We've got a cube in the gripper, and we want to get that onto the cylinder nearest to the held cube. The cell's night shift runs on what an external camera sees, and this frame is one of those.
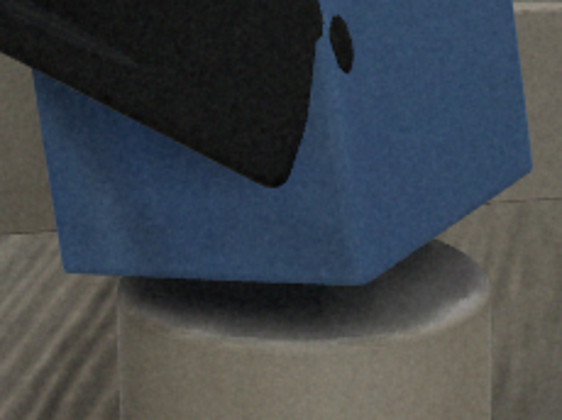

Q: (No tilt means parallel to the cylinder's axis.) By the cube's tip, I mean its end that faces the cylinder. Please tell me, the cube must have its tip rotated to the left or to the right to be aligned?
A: To the left.
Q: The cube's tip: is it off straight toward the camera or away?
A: Toward, by 2.4°.
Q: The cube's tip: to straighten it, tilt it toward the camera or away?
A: Away, by 2.4°.
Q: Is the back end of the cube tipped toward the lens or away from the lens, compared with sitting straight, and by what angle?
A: Away from the lens, 2.4°
